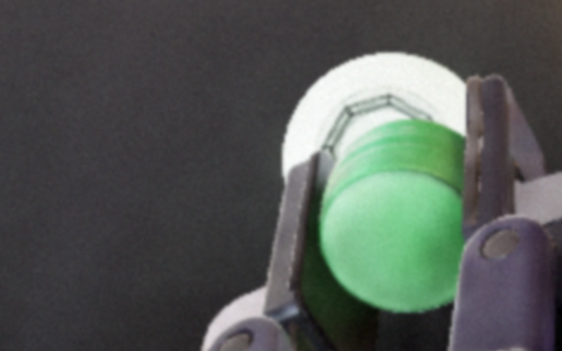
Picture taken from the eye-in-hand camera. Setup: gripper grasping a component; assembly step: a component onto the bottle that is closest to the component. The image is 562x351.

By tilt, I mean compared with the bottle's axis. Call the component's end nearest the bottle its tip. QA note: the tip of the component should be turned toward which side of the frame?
Left

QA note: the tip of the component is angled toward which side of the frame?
Right

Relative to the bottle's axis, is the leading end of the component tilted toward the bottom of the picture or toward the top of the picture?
Up

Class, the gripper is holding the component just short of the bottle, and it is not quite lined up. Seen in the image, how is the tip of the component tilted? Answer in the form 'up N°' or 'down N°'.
up 25°

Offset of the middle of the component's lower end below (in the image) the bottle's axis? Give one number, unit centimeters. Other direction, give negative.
0.56

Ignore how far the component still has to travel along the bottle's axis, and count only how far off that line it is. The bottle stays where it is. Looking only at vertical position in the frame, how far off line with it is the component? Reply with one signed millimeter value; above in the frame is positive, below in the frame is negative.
-5.6 mm

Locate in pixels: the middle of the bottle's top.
(382, 155)

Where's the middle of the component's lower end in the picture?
(413, 189)

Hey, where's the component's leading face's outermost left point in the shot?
(332, 186)

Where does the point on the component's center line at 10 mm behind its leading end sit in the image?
(407, 218)

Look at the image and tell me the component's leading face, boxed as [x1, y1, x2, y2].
[333, 116, 494, 259]

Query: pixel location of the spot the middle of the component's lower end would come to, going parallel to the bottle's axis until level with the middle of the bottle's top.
(413, 188)
